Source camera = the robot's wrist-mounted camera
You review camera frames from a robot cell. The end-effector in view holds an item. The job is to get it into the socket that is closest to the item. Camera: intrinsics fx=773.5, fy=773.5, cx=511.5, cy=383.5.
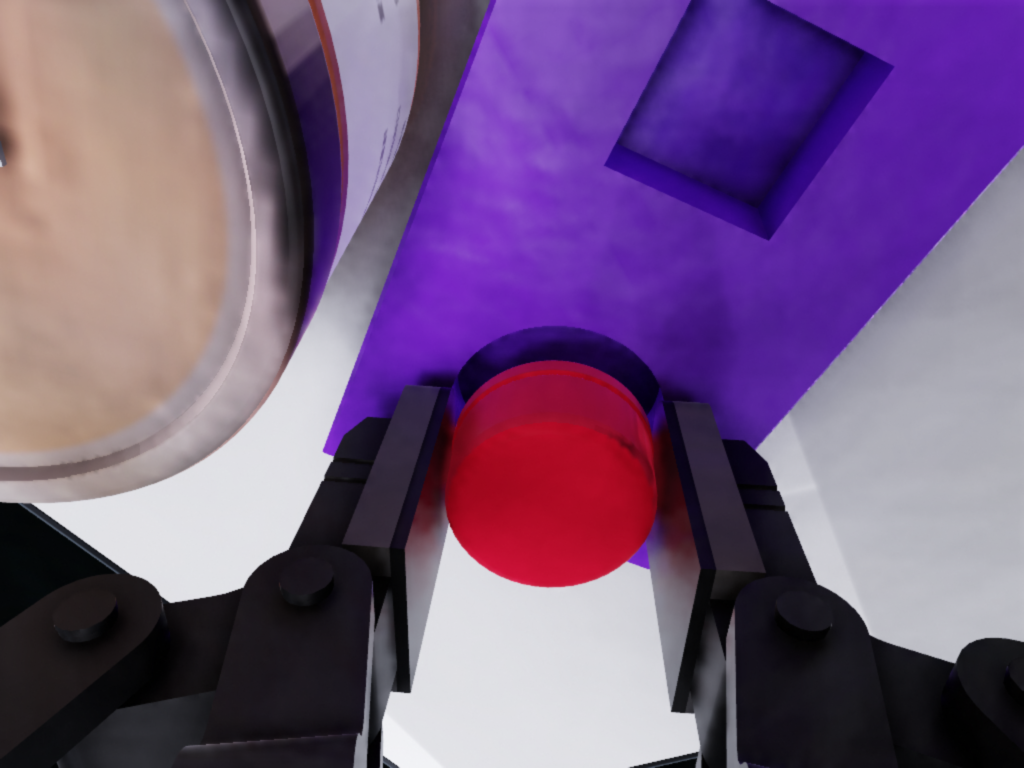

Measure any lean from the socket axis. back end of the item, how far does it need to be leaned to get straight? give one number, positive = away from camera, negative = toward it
+8°
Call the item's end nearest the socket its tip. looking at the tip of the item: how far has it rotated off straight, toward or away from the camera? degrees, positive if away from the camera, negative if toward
+8°
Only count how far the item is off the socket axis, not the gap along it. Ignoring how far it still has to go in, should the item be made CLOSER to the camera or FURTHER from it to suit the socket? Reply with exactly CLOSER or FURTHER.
CLOSER
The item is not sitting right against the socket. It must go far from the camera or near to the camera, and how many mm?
Near to the camera, by 3.7 mm.
